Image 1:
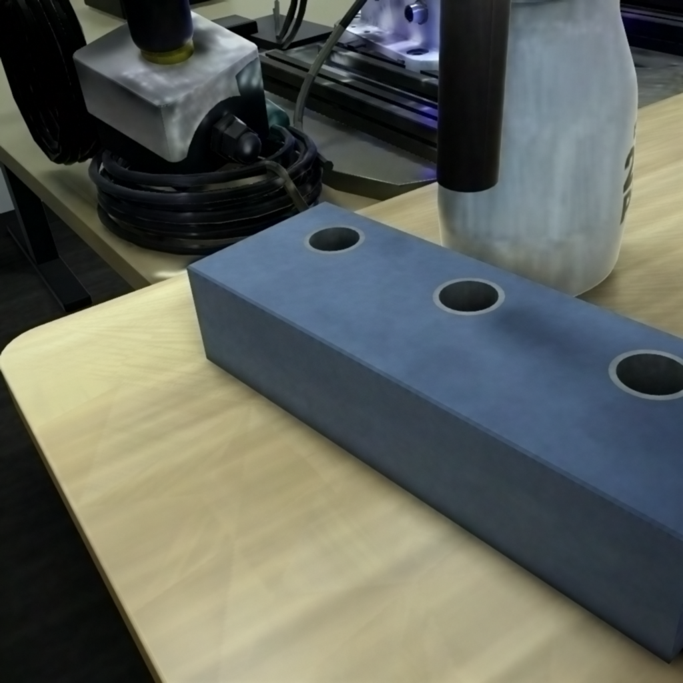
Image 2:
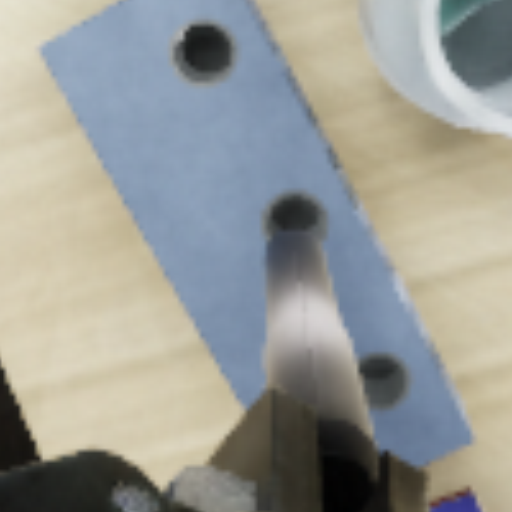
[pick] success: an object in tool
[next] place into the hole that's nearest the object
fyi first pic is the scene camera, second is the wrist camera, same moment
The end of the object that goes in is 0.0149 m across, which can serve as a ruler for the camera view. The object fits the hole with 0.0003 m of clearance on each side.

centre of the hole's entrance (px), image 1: [468, 295]
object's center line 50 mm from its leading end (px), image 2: [304, 328]
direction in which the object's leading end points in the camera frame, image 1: [0.04, 0.83, 0.56]
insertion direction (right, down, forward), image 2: [0.01, -0.29, 0.96]
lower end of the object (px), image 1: [467, 181]
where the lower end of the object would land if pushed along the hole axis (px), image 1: [467, 295]
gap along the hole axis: 32.4 mm
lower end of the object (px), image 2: [293, 257]
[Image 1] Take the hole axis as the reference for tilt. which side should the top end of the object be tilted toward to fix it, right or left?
left
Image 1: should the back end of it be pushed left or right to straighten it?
left
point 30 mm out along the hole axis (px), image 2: [294, 254]
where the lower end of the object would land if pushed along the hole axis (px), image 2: [294, 223]
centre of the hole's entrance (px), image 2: [295, 223]
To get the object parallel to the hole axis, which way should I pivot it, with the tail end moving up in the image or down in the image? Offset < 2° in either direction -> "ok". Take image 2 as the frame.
ok
